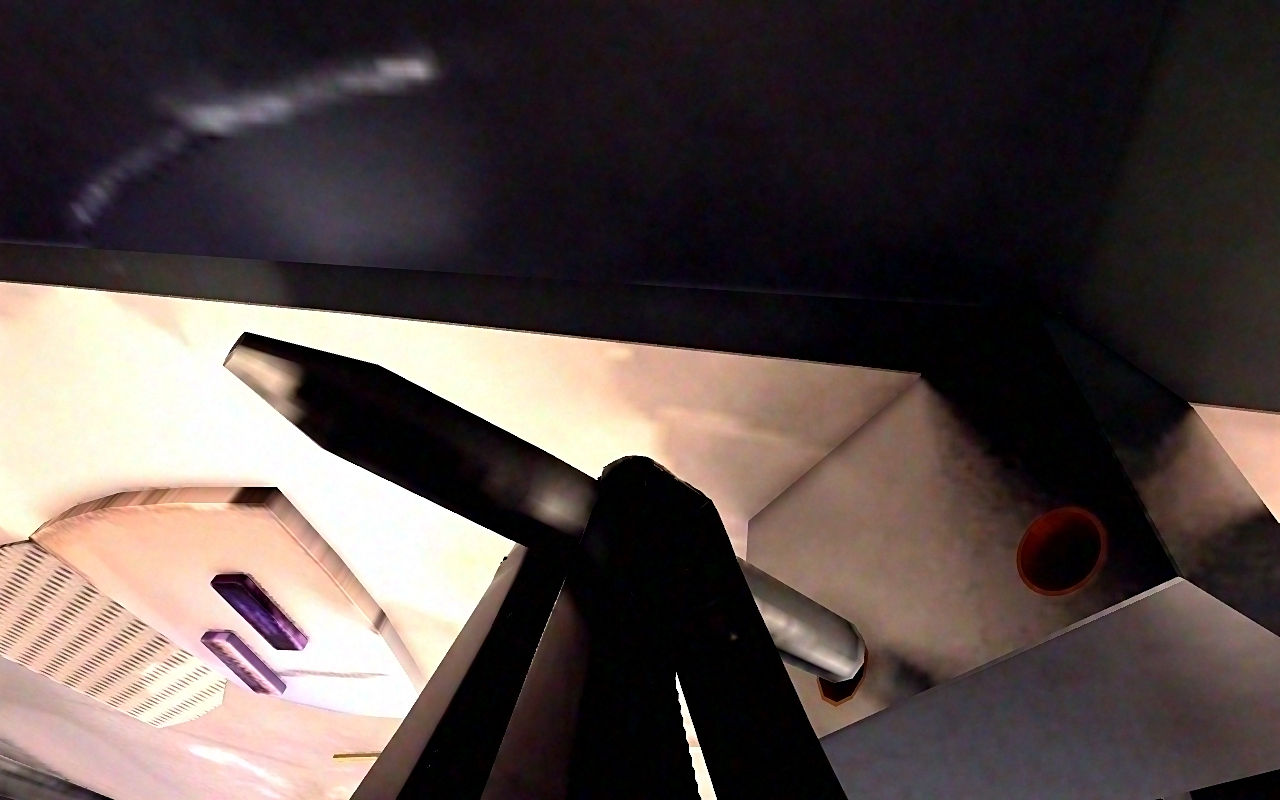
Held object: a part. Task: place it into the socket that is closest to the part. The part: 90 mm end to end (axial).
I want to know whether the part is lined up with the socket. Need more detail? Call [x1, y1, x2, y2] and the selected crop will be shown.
[710, 470, 1000, 760]
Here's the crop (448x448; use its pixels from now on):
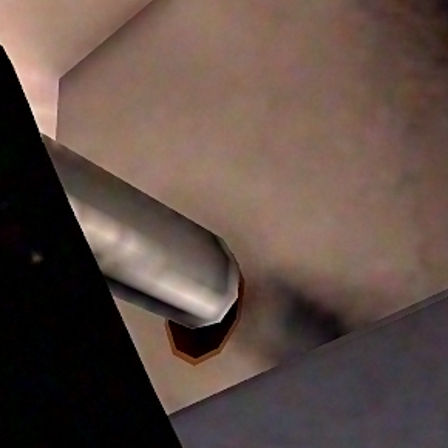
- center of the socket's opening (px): [203, 304]
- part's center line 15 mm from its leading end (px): [115, 238]
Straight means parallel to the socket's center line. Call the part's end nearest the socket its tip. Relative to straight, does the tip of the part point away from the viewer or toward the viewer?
away
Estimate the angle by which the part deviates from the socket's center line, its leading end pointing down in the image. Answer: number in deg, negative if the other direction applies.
0
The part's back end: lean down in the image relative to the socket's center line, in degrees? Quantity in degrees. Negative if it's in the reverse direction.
0
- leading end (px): [194, 278]
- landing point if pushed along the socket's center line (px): [227, 294]
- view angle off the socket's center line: 54°
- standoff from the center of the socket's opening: 0.41 cm
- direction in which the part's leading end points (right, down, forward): [0.66, 0.47, 0.59]
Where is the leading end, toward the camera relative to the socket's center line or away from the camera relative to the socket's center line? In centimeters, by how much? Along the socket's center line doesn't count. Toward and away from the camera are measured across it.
toward, 0.29 cm
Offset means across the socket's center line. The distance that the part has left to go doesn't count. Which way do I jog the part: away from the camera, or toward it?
away
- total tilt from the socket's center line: 25°
